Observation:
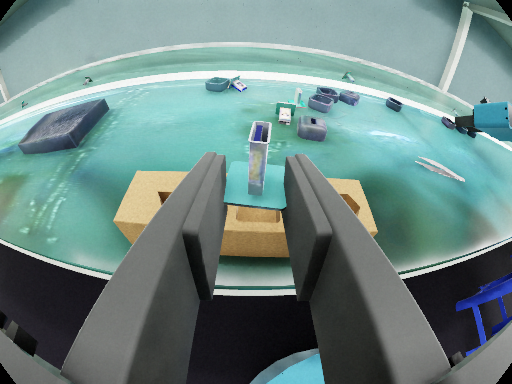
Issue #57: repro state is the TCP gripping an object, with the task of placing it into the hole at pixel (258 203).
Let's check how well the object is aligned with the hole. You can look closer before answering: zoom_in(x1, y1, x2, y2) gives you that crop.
zoom_in(120, 144, 360, 384)
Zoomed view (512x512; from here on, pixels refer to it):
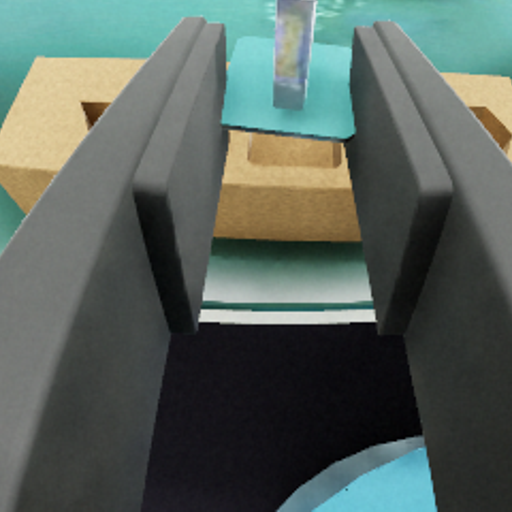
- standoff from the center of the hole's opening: 34.1 mm
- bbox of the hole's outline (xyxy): [246, 91, 342, 168]

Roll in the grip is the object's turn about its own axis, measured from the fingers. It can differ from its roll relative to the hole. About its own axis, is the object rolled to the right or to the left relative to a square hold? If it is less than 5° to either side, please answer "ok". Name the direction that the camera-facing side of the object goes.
left
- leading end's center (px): (289, 92)

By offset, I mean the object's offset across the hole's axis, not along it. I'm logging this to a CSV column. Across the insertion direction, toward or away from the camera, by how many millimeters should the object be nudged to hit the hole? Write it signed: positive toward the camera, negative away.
-19.2

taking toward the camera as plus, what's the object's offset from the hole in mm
+19.2 mm
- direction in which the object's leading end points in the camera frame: [-0.05, 0.71, 0.70]

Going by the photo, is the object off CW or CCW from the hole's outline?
It's off 6° CW.

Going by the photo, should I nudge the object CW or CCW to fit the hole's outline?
Nudge it 6° CCW.
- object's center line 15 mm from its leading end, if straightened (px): (294, 23)
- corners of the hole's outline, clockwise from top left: (252, 91), (337, 95), (342, 168), (246, 164)

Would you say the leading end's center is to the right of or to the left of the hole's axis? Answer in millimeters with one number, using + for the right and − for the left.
-1.7
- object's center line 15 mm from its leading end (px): (294, 18)
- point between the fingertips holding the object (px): (287, 85)
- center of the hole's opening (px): (295, 127)

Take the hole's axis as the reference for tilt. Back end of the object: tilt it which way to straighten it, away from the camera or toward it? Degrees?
Toward the camera, 4°

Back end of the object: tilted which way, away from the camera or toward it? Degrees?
Away from the camera, 4°
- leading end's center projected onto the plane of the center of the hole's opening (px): (282, 192)
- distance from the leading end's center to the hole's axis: 19.2 mm
